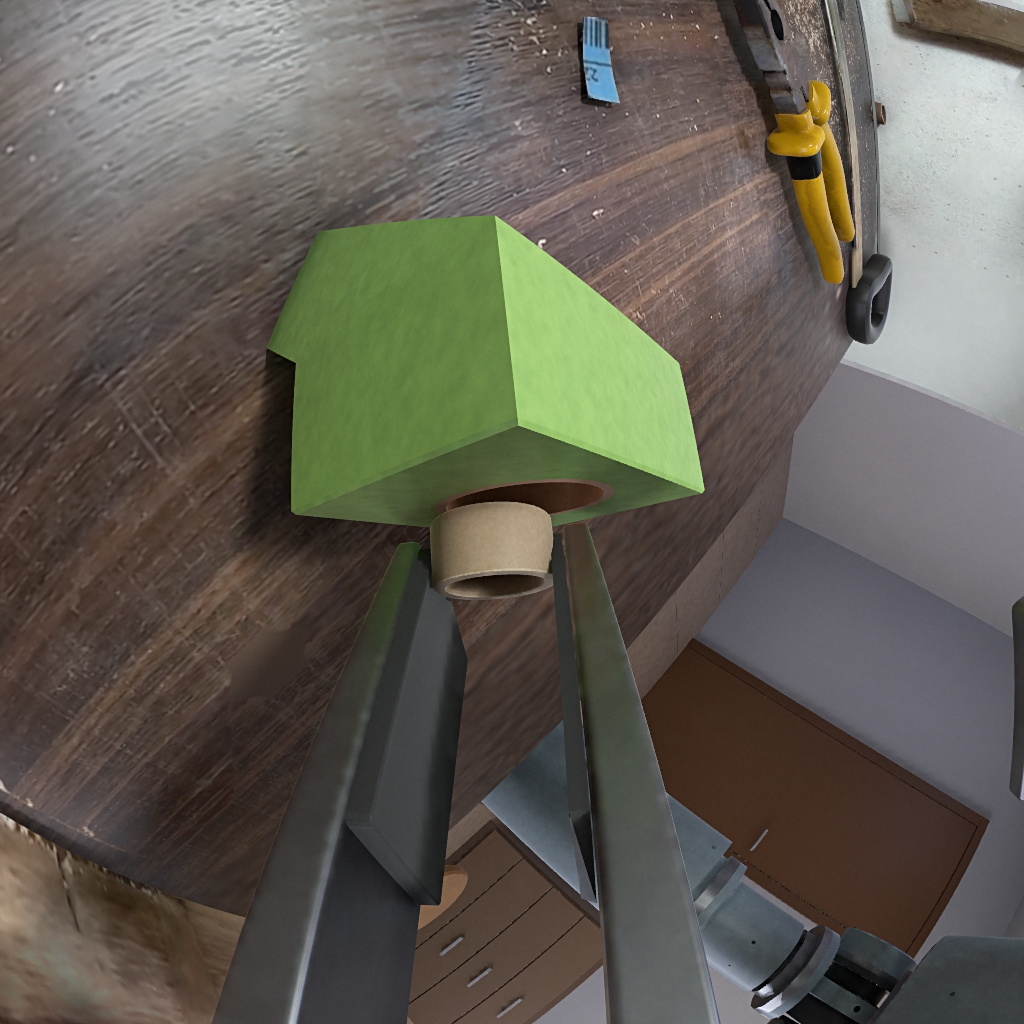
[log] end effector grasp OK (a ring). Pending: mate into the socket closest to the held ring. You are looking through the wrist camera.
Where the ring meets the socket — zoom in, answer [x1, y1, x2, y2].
[330, 370, 680, 720]
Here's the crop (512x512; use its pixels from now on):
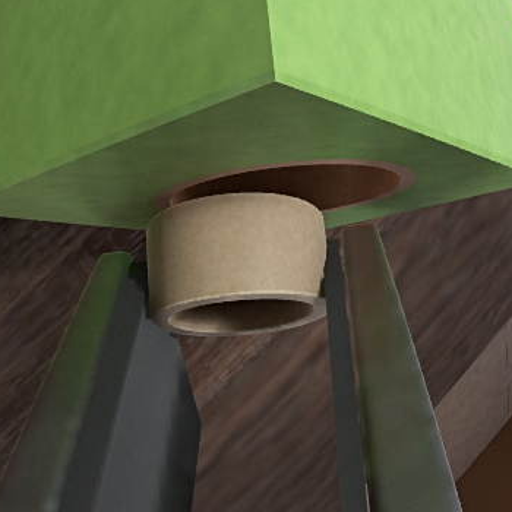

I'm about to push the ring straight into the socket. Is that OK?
No. Tilt the ring's back end 10° further from the camera, pivoting on its leading end. Move the ring 6.1 mm to the right and 3.9 mm nearer to the camera. Then guide it straight in.

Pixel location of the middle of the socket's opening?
[285, 194]

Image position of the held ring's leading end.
[234, 225]

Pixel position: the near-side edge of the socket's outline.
[287, 166]

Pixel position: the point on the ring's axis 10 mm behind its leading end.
[241, 309]

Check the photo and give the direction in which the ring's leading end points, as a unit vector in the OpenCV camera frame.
[-0.09, -0.93, 0.35]

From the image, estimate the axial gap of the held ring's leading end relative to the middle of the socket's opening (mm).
2.2

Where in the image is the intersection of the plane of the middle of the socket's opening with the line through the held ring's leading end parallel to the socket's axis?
[233, 206]
